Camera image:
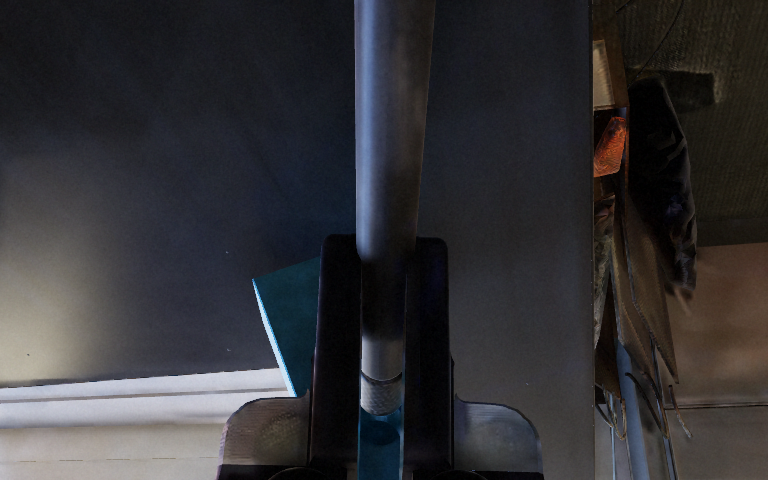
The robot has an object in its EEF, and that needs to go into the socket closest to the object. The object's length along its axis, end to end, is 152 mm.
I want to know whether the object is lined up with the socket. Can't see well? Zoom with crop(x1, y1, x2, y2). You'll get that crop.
crop(290, 290, 480, 480)
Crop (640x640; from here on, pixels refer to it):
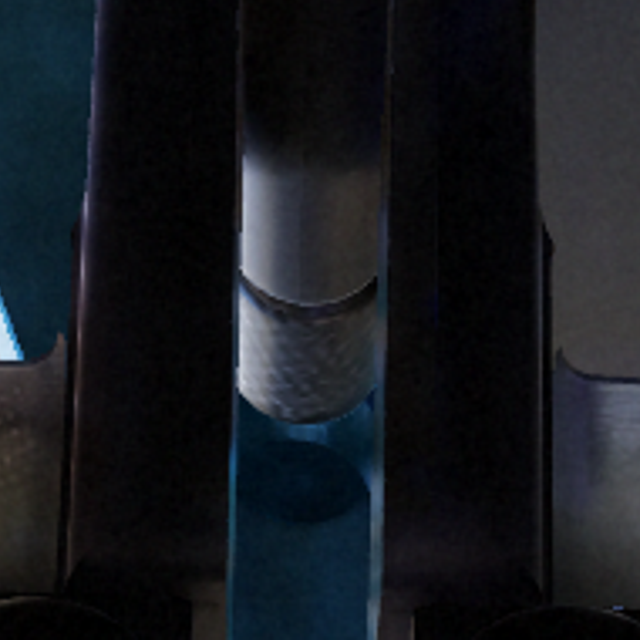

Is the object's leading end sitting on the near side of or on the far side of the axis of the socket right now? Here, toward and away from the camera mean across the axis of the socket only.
Far side

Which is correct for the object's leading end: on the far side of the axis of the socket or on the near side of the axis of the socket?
Far side

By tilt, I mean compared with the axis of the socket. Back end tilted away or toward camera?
away

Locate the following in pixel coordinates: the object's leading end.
[303, 365]

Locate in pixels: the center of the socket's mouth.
[298, 445]

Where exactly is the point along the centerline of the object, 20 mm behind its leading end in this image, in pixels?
[310, 194]

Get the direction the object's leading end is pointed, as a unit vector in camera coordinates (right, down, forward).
[-0.02, 0.62, 0.79]

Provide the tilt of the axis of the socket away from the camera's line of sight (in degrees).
18.0

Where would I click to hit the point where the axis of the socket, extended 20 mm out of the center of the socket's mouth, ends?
[304, 331]

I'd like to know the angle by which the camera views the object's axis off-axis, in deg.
27.3

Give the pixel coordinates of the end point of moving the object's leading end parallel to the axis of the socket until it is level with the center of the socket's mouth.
[301, 397]

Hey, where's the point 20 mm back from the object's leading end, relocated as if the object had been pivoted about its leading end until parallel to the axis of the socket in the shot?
[309, 239]

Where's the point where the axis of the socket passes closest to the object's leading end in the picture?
[300, 414]
